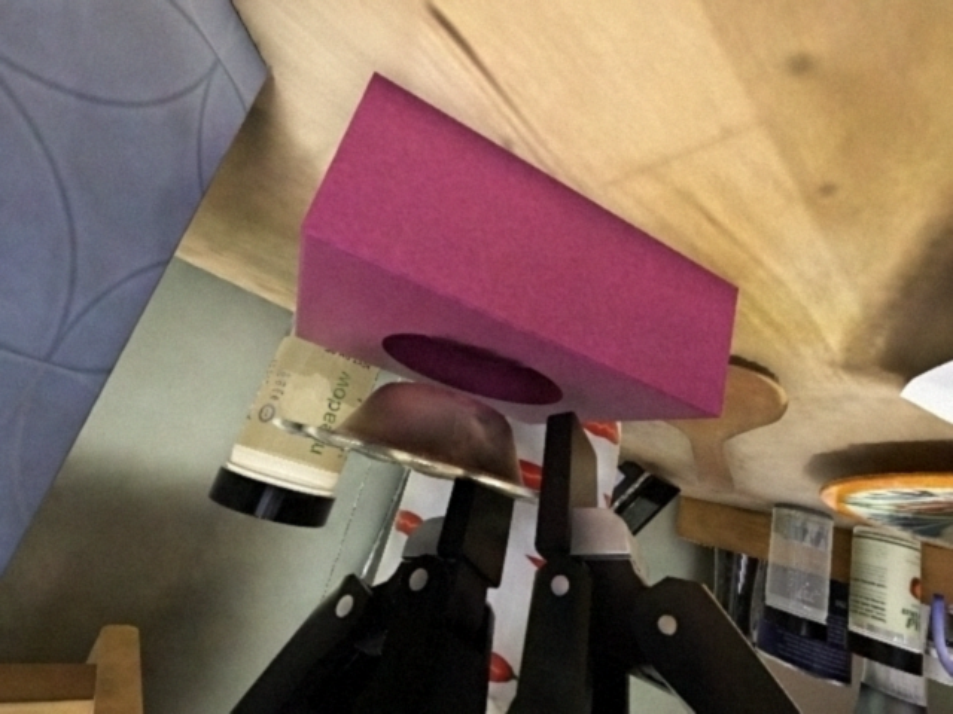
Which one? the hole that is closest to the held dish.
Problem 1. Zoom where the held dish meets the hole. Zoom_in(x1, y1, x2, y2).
zoom_in(280, 210, 610, 540)
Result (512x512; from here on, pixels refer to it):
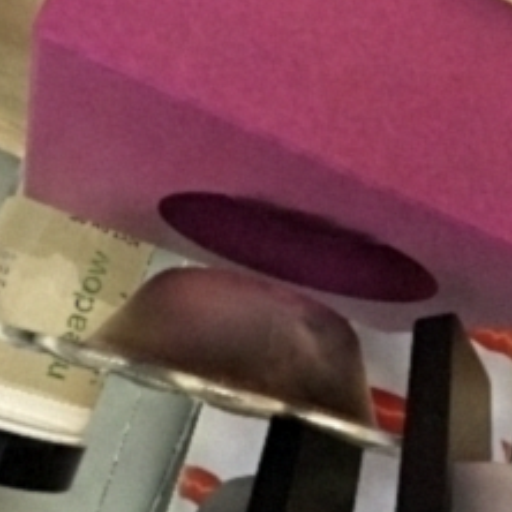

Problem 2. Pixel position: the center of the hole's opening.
[295, 254]

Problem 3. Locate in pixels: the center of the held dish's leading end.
[259, 294]

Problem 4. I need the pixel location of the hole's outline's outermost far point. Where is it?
[284, 281]

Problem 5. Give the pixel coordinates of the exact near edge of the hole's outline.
[311, 213]

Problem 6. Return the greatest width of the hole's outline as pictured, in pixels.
292

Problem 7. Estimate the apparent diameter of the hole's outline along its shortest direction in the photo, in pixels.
72

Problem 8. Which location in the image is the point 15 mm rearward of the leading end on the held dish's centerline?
[238, 363]

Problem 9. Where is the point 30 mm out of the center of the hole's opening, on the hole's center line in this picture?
[252, 393]

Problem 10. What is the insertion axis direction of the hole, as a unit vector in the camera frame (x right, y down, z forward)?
[0.28, -0.92, 0.28]

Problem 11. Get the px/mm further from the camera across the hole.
1.1

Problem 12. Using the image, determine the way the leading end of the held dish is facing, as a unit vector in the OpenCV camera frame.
[0.27, -0.92, 0.29]

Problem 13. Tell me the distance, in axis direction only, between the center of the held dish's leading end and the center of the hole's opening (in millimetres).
10.2

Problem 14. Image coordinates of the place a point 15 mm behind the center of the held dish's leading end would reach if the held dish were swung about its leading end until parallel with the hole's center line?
[237, 363]

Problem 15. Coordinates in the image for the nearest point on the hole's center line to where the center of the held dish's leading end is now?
[281, 299]

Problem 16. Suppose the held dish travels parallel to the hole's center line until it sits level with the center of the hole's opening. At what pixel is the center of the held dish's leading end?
[273, 250]

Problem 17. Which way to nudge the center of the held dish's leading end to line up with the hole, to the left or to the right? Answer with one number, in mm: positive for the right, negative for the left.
4.7

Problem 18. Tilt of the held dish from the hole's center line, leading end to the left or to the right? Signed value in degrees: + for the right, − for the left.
-0.7
